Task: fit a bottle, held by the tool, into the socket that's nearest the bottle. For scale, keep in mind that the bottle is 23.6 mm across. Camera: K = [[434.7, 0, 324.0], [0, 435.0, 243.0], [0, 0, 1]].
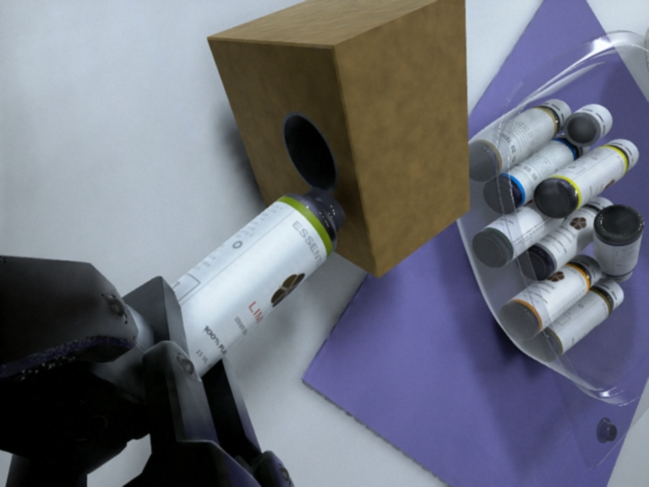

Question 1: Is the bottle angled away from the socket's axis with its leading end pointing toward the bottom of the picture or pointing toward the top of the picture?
up
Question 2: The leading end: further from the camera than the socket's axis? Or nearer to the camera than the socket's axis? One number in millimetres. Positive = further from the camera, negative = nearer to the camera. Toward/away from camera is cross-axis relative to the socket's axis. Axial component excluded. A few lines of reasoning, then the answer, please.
Leading end at (327, 207), socket at (308, 154)
Gap along the axis ≈ 6.0 mm
Pushed straight in, it lands at (341, 198)
Its miss has a component of 6.5 px nearer to the camera
Scale that way ≈ 1.44 px/mm
Offset = 6.5 / 1.44 = 4.5 mm
=> -4.5
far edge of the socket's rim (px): (294, 165)
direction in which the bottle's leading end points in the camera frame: [0.68, -0.62, 0.40]
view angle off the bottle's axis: 63°
